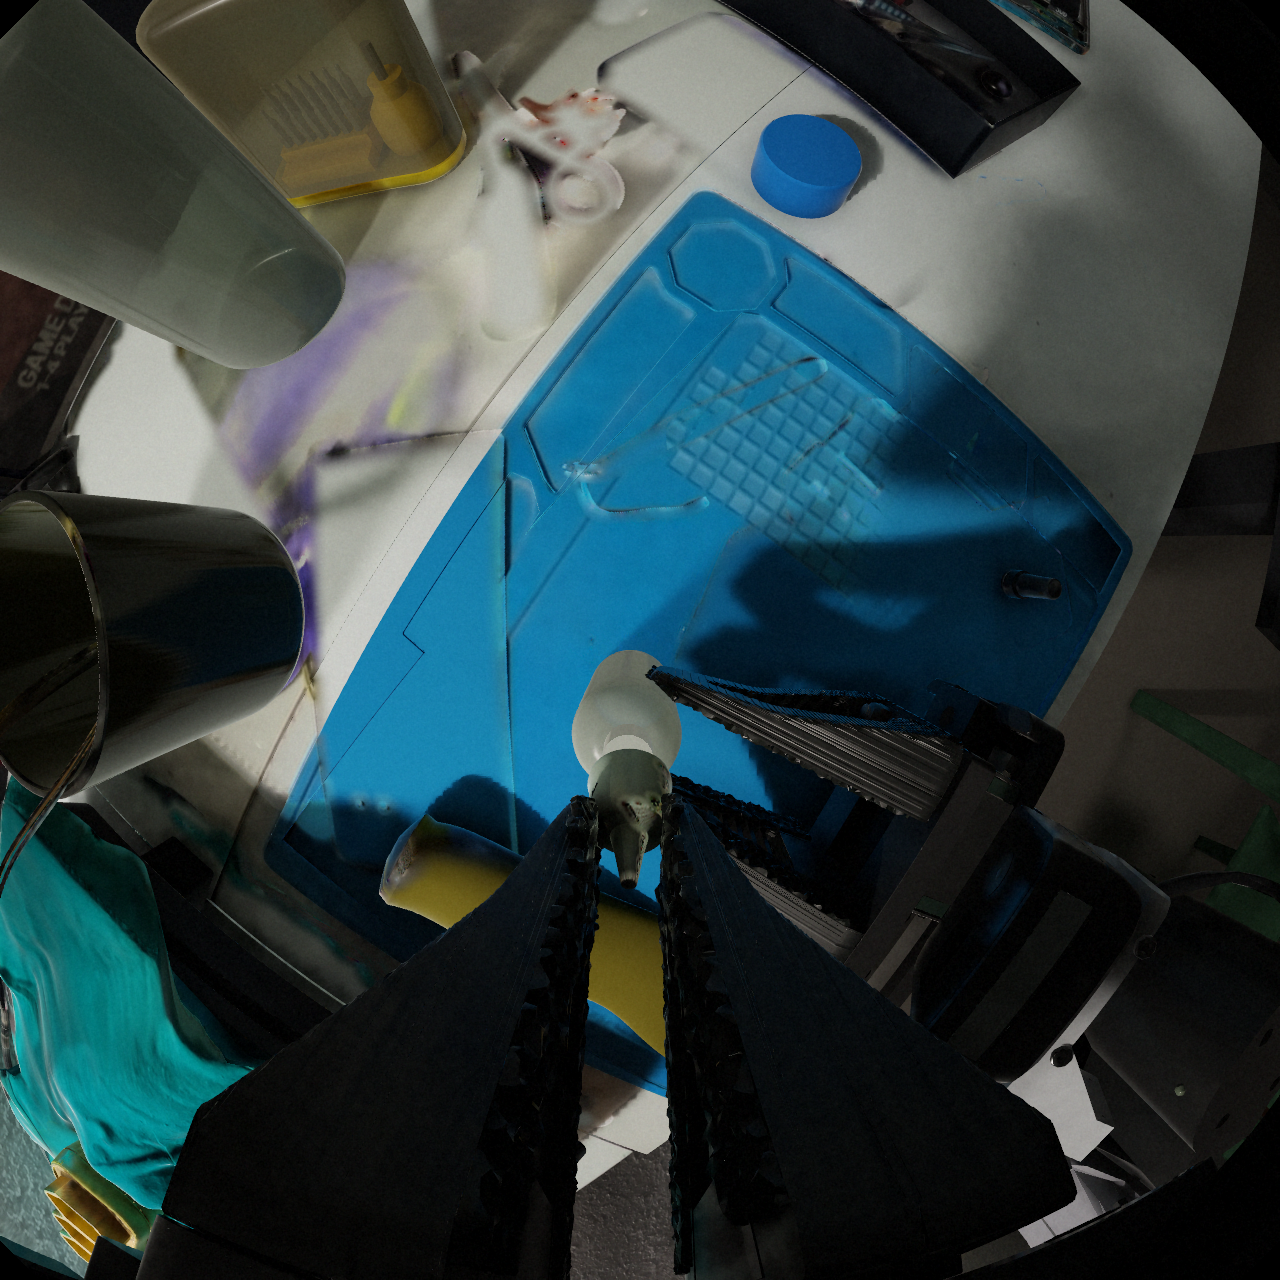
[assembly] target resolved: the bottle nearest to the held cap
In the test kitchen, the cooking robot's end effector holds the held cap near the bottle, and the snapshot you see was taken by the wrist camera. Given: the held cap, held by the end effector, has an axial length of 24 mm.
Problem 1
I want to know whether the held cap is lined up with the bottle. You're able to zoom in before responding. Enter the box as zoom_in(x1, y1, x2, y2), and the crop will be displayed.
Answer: zoom_in(510, 670, 750, 910)
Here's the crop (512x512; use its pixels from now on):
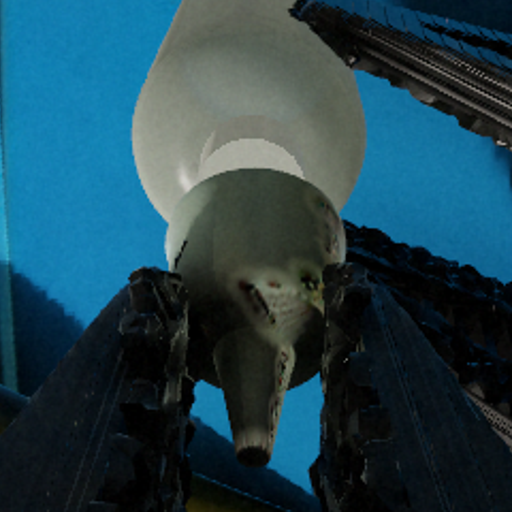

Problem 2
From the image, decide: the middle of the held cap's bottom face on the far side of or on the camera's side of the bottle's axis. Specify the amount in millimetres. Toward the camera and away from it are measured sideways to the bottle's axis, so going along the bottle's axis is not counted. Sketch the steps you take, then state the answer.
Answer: Leading end at (256, 238), bottle at (251, 191)
Gap along the axis ≈ 20.1 mm
Pushed straight on, it lands at (259, 166)
Its miss has a component of 24.5 px towards the camera
Scale that way ≈ 9.67 px/mm
Offset = 24.5 / 9.67 = 2.5 mm
Answer: Camera's side, 2.5 mm

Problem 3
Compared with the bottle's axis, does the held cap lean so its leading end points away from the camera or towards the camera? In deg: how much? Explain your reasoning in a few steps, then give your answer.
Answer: Leading end at (256, 238)
20 mm back along its center line: (252, 416)
If it were straight, that would be at (251, 338)
The difference has a component of 85.0 px away from the camera
At about 12.66 px/mm, that's 85.0 / 12.66 = 6.7 mm
Its back end leans asin(6.7 / 20) = 20° that way, so its leading end points towards the camera
Answer: Towards, 20°

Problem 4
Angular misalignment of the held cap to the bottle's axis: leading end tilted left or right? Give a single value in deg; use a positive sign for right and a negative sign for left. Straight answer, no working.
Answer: -1
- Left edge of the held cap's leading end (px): (165, 234)
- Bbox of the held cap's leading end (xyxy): [166, 166, 345, 303]
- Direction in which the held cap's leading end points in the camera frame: [0.00, -0.45, 0.89]
